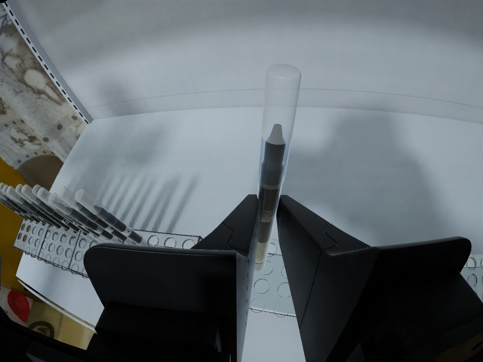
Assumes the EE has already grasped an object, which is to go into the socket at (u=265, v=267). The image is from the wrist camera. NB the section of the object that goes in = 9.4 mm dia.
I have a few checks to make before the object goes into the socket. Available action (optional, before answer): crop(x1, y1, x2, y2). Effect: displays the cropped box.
crop(210, 220, 310, 320)
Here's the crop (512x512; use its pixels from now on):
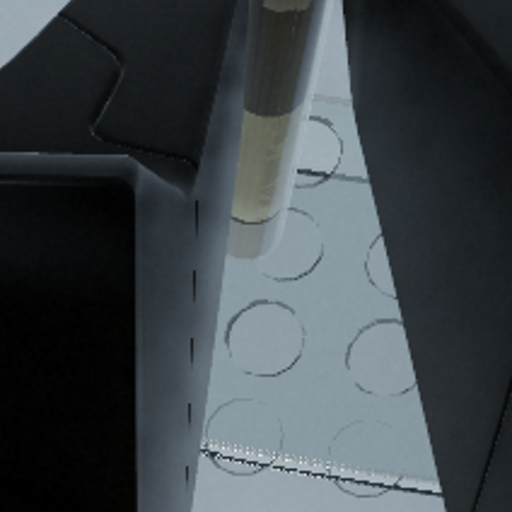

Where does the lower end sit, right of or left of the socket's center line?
Left

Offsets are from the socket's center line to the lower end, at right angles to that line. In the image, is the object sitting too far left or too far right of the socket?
Left

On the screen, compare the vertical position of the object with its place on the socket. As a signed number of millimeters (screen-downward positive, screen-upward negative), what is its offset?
+5.7 mm

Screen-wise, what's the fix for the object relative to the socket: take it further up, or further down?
Take it further up on the screen.

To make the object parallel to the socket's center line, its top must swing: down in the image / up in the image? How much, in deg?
Down, 8.0°

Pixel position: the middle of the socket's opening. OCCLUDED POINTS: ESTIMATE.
x=285, y=243

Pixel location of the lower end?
x=245, y=230

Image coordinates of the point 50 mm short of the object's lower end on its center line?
x=276, y=37

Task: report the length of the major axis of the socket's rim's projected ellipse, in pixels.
75 px

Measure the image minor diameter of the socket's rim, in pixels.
70 px

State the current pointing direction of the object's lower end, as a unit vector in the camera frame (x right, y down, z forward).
[0.00, 0.66, 0.75]

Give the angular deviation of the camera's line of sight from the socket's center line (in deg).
14.8°

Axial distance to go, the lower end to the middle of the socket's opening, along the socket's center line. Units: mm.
Unclear from nearly end-on: roughly 23 to 44 mm. A look from the side would help.

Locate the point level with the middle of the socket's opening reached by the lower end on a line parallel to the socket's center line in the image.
x=275, y=278
